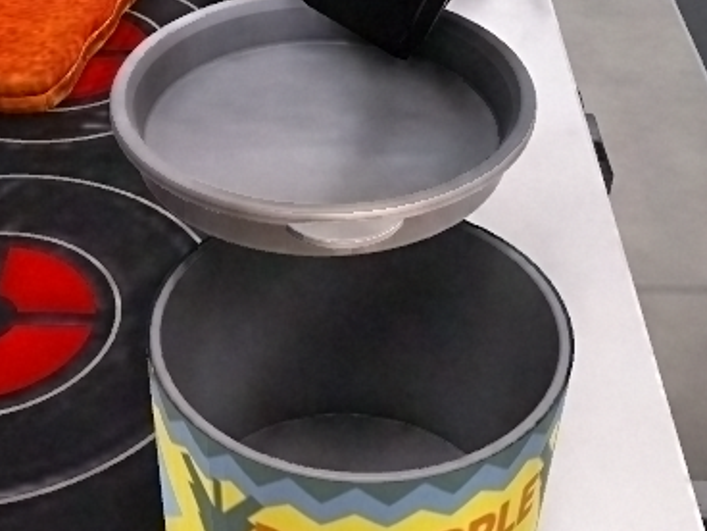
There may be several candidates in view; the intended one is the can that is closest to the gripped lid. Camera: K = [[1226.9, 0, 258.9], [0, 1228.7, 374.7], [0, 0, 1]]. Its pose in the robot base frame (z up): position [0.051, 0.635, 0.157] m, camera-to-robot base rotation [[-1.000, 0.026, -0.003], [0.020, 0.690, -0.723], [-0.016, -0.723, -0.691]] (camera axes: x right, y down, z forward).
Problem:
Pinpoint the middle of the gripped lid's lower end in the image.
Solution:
(320, 142)
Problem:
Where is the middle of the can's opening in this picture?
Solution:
(358, 323)
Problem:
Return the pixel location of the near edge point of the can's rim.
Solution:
(355, 472)
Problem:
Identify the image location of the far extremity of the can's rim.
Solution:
(360, 205)
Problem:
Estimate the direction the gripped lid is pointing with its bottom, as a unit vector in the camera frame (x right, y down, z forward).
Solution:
[0.02, 0.72, 0.69]
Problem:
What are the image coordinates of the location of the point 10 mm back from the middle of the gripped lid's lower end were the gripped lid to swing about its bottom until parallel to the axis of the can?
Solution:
(322, 85)
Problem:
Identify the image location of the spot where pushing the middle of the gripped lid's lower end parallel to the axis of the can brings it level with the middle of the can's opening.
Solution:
(319, 211)
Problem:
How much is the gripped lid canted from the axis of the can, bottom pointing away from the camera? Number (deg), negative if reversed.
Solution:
0
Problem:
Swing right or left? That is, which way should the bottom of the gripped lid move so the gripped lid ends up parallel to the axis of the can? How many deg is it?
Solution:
0°
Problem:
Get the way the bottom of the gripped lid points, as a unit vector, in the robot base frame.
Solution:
[-0.01, -0.01, -1.00]
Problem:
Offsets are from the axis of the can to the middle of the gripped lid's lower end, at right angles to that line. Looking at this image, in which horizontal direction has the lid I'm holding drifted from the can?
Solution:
To the left.
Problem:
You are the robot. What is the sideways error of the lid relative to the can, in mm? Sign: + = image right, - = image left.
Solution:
-7 mm
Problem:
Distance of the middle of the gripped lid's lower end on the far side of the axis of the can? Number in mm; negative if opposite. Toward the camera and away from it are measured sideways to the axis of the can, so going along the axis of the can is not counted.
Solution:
28
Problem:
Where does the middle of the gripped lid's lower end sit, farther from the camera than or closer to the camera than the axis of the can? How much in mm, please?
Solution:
Farther, 28 mm
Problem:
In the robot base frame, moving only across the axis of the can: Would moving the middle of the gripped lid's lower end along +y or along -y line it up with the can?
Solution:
+y
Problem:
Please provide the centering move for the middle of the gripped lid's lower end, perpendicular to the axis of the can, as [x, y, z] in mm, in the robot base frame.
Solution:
[-4.2, 28.2, 0.0]
